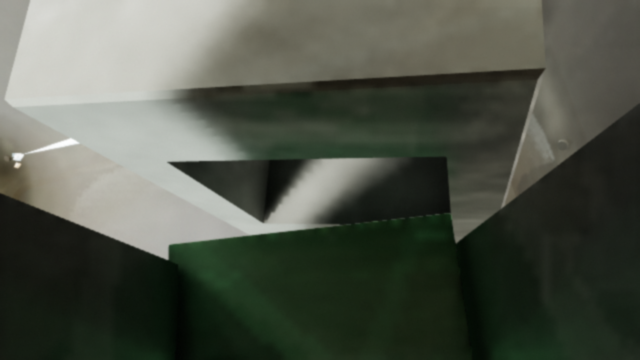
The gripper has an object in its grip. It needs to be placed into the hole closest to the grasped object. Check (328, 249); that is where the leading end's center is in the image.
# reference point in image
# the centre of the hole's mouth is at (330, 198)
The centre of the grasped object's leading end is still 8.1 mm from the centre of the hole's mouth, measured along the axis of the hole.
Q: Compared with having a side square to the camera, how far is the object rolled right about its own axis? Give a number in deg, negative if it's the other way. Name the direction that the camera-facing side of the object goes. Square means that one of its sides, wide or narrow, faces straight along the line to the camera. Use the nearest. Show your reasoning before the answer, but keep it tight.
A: Across its leading end, its midline runs from (219, 261) to (444, 237)
Square to the camera, that would run from (214, 258) to (442, 240)
So it's rolled about 9° left
=> -9

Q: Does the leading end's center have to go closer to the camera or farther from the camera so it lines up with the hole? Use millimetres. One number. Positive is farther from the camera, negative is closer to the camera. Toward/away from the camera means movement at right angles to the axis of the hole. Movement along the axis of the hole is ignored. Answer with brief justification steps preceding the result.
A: Leading end at (328, 249), hole at (330, 198)
Gap along the axis ≈ 8.1 mm
Pushed straight in, it lands at (331, 201)
Its miss has a component of 2.5 px farther from the camera
Scale that way ≈ 1.53 px/mm
Offset = 2.5 / 1.53 = 1.6 mm
=> -1.6

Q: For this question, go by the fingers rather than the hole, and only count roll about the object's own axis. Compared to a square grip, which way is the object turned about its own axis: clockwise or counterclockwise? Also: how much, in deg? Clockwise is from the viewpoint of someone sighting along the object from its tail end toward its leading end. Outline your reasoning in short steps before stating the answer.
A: Across its leading end, its midline runs from (219, 261) to (444, 237)
Square in the fingers, that would run from (215, 259) to (443, 240)
So it's rolled about 8° counterclockwise
=> 8° counterclockwise

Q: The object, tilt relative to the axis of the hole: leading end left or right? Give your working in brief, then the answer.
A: Leading end at (328, 249)
10 mm back along its center line: (333, 313)
If it were straight, that would be at (324, 313)
The difference has a component of 9.2 px right
At about 6.41 px/mm, that's 9.2 / 6.41 = 1.4 mm
Its tail end leans asin(1.4 / 10) = 8° that way, so its leading end points left
=> Left

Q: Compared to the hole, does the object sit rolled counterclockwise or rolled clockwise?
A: Clockwise

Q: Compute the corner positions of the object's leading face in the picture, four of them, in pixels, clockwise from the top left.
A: (167, 244), (451, 212), (440, 253), (254, 272)

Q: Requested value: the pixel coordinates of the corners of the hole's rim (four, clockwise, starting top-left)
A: (166, 161), (446, 156), (451, 226), (263, 223)
